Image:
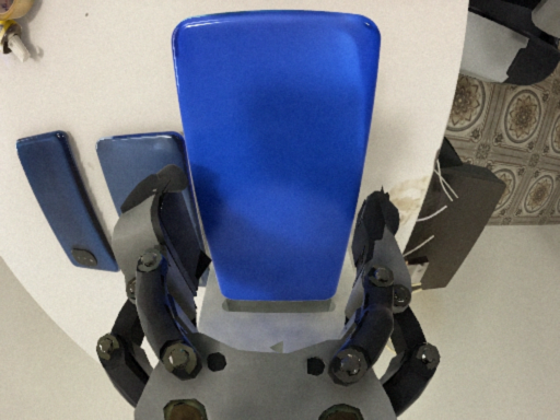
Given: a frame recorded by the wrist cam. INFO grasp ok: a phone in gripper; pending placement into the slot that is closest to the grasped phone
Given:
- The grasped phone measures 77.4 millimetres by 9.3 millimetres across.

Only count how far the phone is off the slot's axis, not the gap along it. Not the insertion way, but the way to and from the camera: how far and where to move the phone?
1.6 mm closer to the camera
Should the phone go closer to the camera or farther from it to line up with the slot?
Closer
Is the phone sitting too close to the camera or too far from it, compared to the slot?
Too far
